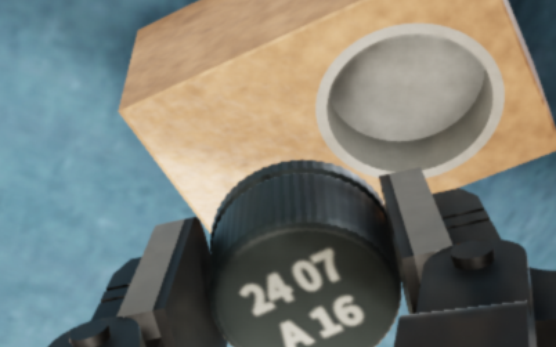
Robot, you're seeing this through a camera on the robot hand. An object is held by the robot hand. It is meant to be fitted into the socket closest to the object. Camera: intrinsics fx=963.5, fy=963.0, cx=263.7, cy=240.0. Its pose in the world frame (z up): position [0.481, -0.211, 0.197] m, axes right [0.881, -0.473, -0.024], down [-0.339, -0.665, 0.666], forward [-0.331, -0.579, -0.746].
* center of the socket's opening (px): [409, 106]
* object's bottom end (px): [301, 239]
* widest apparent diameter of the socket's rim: 167 px
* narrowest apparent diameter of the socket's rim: 136 px
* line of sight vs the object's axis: 32 degrees
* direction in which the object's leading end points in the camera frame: [0.00, -0.53, 0.85]
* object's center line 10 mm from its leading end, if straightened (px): [301, 280]
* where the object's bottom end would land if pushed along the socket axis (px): [300, 108]
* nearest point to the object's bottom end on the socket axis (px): [430, 238]
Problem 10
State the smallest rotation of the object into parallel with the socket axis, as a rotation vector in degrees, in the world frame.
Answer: [8, -6, 0]
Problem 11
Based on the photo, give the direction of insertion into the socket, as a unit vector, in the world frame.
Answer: [0.00, 0.00, -1.00]
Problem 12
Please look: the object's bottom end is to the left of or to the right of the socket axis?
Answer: left
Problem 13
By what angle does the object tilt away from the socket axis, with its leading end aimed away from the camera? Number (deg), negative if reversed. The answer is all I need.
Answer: 9
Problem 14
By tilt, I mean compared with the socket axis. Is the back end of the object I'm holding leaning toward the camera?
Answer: Yes.
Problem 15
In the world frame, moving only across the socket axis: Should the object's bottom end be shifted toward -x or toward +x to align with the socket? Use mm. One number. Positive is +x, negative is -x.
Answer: 19.6
